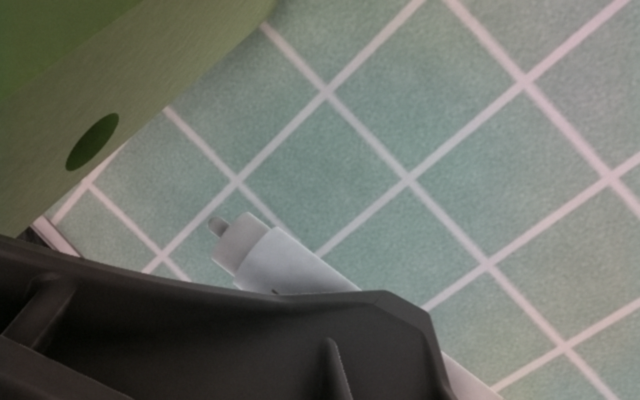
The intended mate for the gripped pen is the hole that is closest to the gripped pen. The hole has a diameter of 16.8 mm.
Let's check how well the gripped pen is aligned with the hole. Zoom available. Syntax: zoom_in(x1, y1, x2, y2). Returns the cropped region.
zoom_in(20, 20, 370, 370)
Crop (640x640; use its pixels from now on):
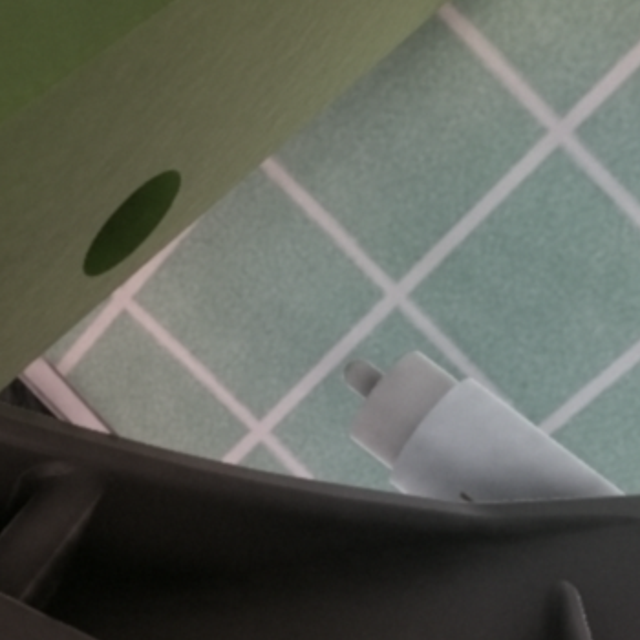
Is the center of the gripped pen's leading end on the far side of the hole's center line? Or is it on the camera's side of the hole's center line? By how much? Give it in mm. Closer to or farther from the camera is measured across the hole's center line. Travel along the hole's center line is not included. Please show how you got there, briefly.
Leading end at (346, 364), hole at (133, 223)
Gap along the axis ≈ 31.1 mm
Pushed straight in, it lands at (146, 202)
Its miss has a component of 4.7 px towards the camera
Scale that way ≈ 2.55 px/mm
Offset = 4.7 / 2.55 = 1.8 mm
Answer: camera's side, 1.8 mm
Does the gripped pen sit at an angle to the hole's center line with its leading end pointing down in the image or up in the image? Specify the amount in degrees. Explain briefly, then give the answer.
Leading end at (346, 364)
20 mm back along its center line: (476, 464)
If it were straight, that would be at (475, 468)
The difference has a component of 3.6 px up in the image
At about 8.41 px/mm, that's 3.6 / 8.41 = 0.4 mm
Its rear end leans asin(0.4 / 20) = 1° that way, so its leading end points down in the image
Answer: down, 1°
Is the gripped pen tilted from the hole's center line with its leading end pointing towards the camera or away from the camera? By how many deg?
away, 11°
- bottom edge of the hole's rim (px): (86, 276)
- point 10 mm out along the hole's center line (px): (197, 275)
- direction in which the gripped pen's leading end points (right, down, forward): [-0.79, -0.58, 0.17]
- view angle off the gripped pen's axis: 74°
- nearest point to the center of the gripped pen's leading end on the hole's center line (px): (332, 384)
